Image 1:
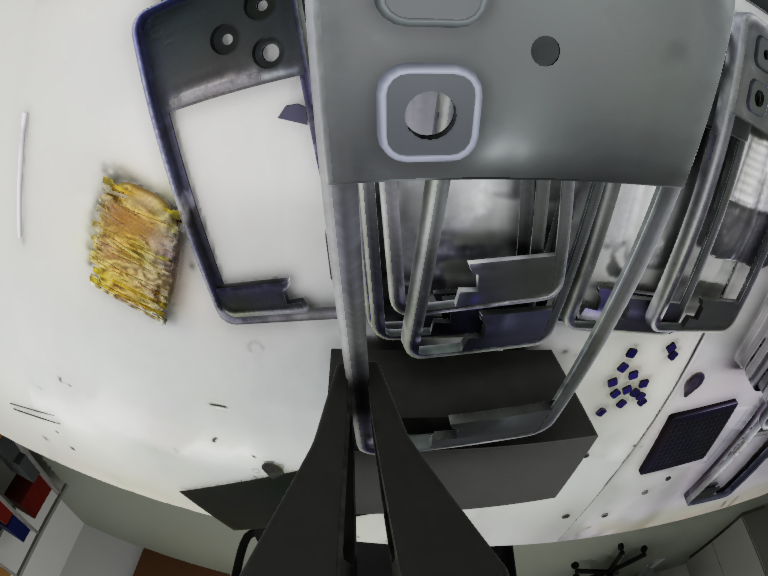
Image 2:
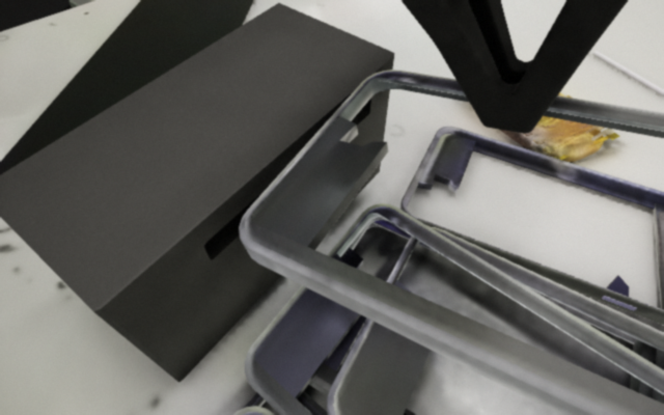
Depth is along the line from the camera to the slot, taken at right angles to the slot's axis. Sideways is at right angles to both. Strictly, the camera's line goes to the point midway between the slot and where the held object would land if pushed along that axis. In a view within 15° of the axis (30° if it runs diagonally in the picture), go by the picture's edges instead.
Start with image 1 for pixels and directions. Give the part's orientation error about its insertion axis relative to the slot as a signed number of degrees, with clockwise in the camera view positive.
-2.1°
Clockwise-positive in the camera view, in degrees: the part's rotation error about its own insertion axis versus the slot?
-2.1°
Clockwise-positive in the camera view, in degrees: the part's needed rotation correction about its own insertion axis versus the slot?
2.1°
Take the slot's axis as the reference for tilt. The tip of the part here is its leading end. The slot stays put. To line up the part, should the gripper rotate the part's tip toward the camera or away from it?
Rotate the tip 13.3° toward the camera.
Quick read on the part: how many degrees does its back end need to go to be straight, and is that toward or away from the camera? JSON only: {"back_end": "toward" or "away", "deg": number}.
{"back_end": "away", "deg": 13.3}
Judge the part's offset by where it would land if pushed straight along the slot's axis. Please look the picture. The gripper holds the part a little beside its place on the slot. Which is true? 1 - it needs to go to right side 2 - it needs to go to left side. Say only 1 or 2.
2
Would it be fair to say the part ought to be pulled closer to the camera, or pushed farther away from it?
pushed
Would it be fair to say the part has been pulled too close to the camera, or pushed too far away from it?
pulled
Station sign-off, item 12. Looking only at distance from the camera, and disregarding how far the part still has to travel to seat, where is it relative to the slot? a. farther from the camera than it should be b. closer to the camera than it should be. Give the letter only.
b
